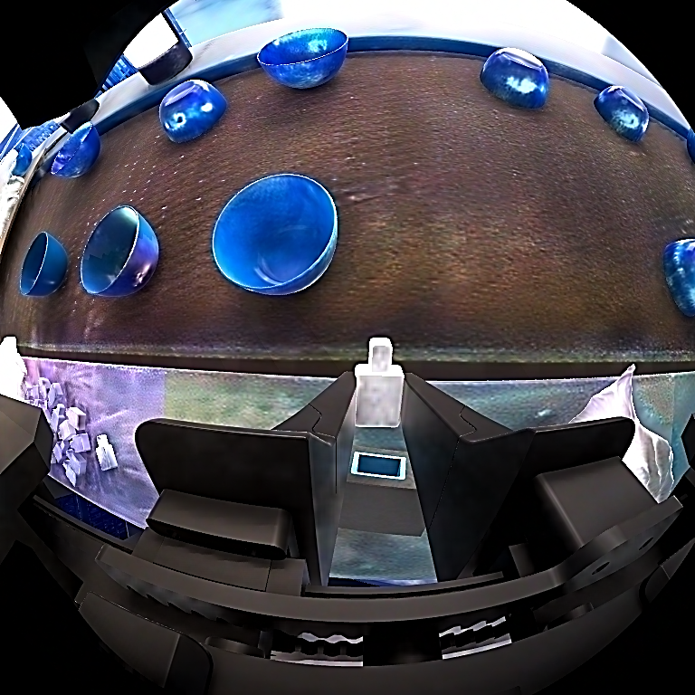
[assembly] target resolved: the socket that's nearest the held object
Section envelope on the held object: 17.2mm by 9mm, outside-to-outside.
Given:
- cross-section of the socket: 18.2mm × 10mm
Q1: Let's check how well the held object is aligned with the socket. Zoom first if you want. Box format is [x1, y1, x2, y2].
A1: [250, 310, 480, 540]
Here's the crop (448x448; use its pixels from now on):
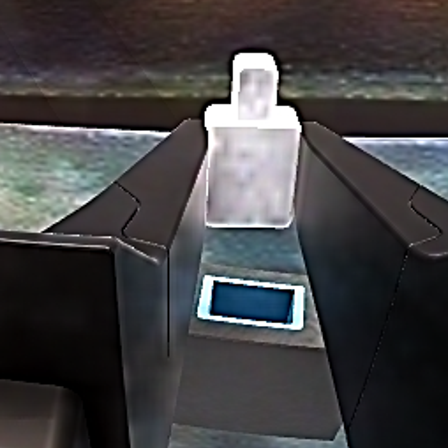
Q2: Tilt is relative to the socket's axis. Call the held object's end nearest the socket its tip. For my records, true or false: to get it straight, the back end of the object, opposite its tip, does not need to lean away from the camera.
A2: True
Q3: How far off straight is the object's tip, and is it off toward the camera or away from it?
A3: 11°, toward the camera
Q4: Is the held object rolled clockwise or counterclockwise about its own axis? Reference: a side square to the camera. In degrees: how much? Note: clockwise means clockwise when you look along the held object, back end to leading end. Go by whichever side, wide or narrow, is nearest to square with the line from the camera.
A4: counterclockwise, 5°
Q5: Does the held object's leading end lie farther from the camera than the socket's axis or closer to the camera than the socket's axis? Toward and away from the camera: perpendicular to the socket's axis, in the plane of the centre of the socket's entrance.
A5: farther
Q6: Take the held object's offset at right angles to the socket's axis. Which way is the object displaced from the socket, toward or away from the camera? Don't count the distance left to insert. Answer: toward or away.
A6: away
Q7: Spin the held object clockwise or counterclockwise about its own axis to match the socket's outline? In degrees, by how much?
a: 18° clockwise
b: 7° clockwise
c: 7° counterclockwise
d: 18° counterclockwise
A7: b
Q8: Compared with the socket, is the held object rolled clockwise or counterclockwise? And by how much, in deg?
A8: counterclockwise, 7°
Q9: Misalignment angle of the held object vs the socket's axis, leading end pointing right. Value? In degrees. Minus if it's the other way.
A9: 3
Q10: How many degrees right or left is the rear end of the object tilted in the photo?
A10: 3° left.
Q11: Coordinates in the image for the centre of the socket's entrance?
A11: (252, 302)
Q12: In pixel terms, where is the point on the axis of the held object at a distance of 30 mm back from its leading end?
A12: (255, 70)
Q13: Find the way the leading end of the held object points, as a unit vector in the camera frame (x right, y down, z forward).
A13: [-0.02, 0.95, 0.30]
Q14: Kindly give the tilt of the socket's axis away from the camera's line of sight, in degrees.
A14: 40°
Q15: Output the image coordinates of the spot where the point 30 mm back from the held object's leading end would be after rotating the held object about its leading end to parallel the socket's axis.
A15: (261, 83)
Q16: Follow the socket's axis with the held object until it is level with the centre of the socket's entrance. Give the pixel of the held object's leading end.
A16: (236, 289)
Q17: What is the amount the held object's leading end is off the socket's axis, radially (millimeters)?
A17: 5 mm
